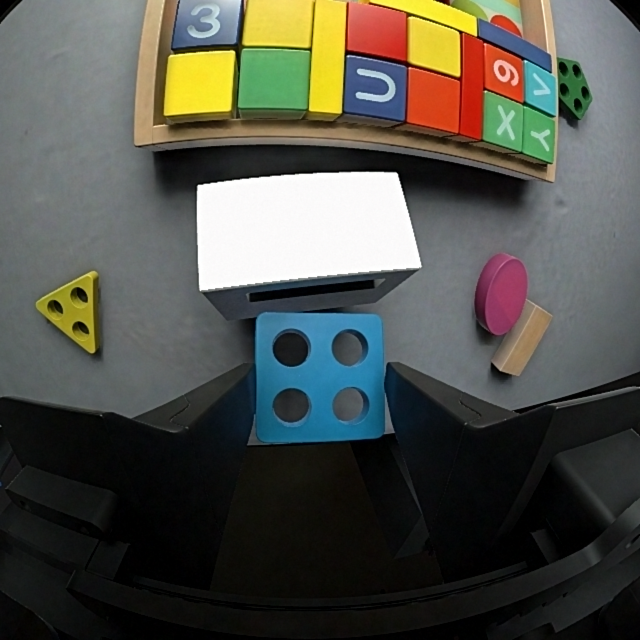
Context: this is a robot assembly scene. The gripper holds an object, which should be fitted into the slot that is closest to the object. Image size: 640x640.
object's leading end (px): (319, 315)
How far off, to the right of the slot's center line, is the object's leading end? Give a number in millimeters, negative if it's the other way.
-0.2
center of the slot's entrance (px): (316, 290)
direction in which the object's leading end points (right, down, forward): [-0.01, -0.98, 0.18]
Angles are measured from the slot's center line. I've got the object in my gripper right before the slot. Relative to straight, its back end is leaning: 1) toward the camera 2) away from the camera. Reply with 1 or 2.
1
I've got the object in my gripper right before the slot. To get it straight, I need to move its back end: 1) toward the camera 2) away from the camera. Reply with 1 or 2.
2
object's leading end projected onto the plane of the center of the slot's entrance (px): (315, 290)
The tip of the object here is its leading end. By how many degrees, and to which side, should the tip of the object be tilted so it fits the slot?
8° to the left
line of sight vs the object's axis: 79°
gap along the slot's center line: 9.1 mm
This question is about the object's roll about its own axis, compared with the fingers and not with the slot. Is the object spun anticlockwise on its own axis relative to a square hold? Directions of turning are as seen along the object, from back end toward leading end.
no
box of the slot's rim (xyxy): [245, 278, 386, 302]
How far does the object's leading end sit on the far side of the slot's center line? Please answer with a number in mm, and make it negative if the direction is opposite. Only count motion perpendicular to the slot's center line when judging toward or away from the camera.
0.2
